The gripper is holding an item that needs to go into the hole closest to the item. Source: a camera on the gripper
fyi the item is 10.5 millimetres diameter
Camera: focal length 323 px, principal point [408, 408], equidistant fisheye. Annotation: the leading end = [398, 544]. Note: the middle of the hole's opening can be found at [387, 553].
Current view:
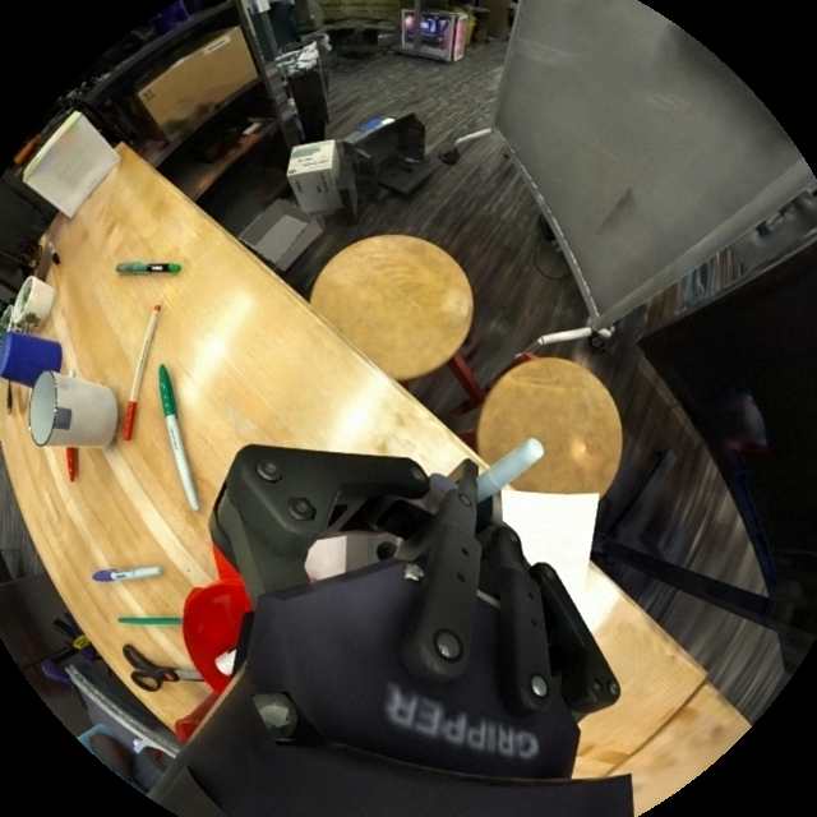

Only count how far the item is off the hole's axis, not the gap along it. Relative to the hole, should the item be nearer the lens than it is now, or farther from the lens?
Farther
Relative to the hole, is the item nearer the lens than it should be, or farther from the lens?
Nearer
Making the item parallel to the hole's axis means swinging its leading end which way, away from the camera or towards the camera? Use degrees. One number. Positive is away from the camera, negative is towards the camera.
1
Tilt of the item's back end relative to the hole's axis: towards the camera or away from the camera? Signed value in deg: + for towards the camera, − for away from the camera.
-1
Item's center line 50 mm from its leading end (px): [447, 512]
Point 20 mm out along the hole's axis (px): [403, 545]
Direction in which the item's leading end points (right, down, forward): [-0.48, 0.61, 0.63]
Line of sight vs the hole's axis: 29°
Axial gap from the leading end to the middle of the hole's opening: 19 mm
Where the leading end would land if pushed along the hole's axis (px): [384, 552]
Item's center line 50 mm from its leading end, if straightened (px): [448, 516]
